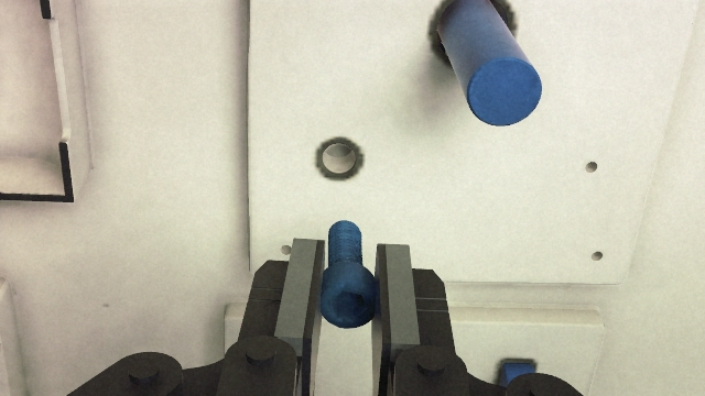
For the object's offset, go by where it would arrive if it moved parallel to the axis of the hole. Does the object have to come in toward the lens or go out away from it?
in

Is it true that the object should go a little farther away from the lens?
No
